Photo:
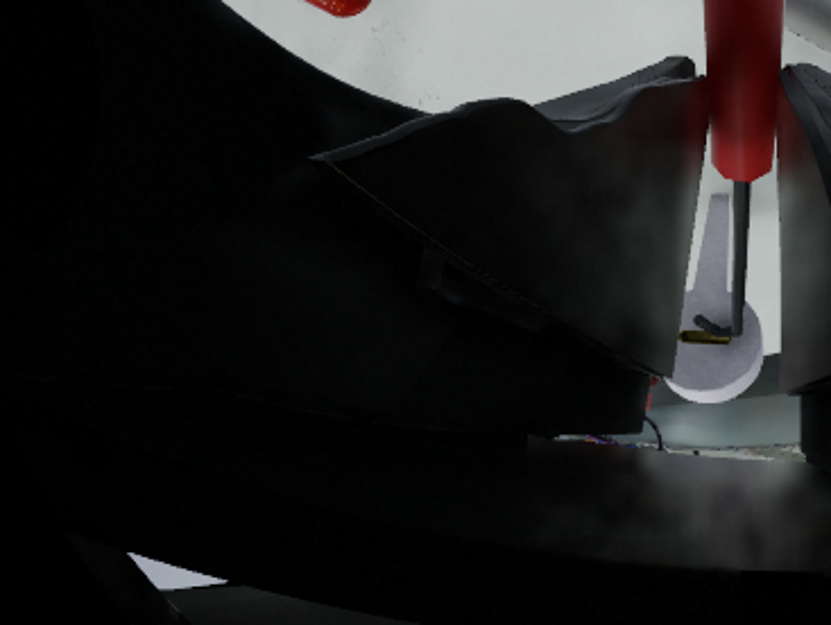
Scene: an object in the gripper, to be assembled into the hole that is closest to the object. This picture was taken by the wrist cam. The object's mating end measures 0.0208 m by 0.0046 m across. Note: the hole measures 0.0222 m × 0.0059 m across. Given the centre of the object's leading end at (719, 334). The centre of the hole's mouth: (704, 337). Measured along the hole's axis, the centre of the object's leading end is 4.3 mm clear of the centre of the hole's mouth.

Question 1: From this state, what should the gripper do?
Swing the object's back end 6° left, pivoting on its leading end. Twist it 6° counterclockwise, as seen from its back end. Move the object 6.6 mm left and 2.9 mm away from the camera. Then slide it straight in.
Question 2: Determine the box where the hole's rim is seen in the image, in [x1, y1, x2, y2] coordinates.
[679, 330, 729, 344]
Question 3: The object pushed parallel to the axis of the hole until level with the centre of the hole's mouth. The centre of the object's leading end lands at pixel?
(720, 337)
